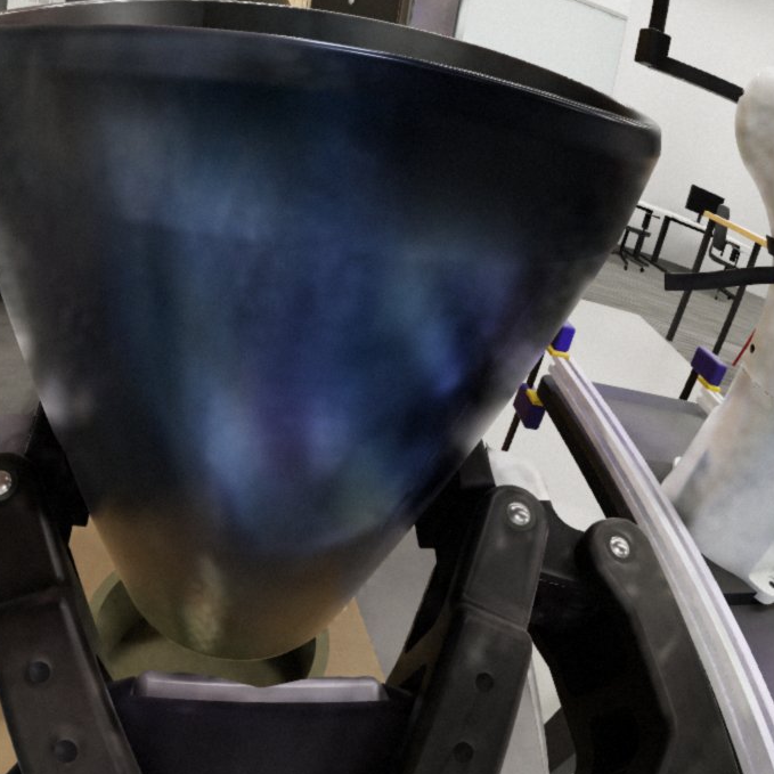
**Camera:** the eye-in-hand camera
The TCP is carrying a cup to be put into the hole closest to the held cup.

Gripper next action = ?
Swing the cup's rear end 10° to the far side, pivoting on its leading end. Move the cup 8.0 mm left and 0.9 mm to the far side. Then guide it straight in.
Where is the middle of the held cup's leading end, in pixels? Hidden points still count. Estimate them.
(236,560)
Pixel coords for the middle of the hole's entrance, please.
(205,630)
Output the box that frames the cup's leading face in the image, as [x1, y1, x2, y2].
[126, 476, 345, 663]
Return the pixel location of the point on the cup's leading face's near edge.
(233,663)
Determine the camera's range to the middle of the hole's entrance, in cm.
18.1 cm
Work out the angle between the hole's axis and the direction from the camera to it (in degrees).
35
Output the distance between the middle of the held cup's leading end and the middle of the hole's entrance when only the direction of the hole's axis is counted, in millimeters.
35.5
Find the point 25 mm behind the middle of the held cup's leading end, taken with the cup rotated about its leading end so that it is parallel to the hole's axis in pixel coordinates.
(243,490)
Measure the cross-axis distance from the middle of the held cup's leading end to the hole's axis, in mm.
8.0
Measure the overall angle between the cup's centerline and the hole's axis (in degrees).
10
